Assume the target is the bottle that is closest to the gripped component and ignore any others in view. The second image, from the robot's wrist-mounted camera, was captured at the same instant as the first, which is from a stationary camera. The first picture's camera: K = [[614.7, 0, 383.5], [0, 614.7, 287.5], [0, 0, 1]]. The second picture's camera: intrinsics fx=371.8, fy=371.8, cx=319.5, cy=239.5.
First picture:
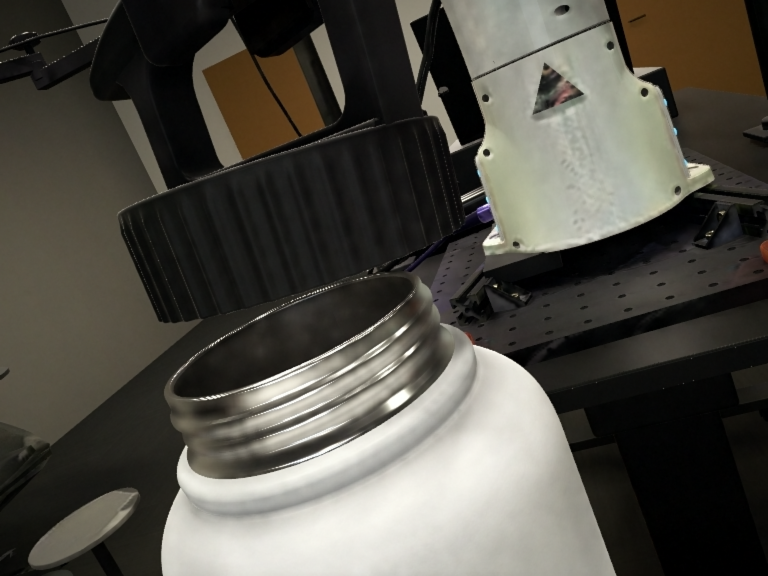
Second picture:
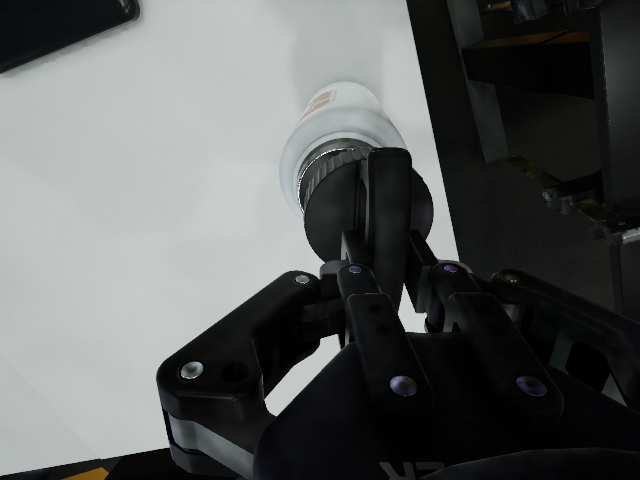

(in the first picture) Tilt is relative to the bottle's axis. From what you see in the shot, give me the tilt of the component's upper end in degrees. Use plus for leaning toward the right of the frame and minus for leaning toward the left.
5°
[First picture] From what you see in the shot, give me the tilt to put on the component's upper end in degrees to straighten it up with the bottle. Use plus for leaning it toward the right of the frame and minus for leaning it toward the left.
-5°
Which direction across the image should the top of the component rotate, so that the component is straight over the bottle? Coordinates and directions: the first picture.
Left
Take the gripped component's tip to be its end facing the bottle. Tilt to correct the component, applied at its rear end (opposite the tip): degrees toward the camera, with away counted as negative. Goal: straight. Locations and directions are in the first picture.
2°
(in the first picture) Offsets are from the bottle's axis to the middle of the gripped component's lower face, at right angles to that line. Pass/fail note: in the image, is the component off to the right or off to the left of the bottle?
Off to the right
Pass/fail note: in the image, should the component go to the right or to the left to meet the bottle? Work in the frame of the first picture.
To the left
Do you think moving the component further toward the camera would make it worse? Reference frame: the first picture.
No
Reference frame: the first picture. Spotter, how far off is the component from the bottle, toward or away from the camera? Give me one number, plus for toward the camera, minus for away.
-5 mm
